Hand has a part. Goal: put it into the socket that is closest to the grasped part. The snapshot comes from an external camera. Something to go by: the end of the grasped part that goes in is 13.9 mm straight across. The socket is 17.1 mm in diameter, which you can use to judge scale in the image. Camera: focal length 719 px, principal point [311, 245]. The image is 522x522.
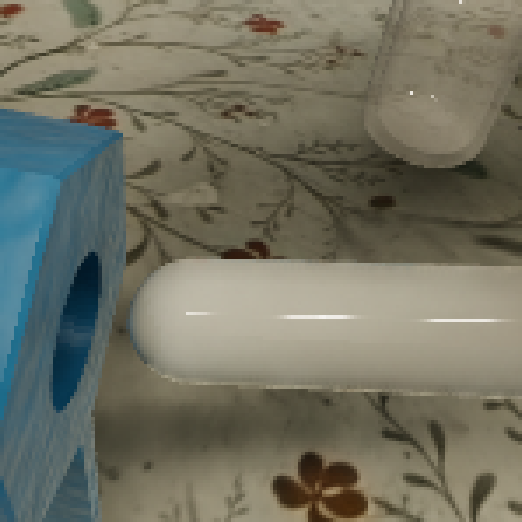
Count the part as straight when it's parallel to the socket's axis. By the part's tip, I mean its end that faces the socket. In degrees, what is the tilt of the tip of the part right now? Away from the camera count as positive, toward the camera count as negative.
+3.6°
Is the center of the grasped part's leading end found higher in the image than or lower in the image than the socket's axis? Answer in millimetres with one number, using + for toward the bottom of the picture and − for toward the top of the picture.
-2.3
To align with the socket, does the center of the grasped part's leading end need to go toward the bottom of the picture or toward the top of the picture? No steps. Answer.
down
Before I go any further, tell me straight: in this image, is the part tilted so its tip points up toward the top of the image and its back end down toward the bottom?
No
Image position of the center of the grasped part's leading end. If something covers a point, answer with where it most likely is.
[129, 317]
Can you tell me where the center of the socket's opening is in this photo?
[78, 330]
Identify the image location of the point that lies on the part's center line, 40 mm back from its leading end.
[501, 332]
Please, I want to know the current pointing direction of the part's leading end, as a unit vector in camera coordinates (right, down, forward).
[-1.00, -0.04, -0.03]
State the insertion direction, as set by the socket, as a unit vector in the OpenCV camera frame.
[-0.98, -0.18, -0.08]
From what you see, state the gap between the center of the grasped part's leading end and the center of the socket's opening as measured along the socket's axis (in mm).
5.1 mm
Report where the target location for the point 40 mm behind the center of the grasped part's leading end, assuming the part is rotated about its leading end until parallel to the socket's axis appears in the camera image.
[491, 380]
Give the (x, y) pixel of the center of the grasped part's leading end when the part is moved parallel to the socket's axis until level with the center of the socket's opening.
[81, 309]
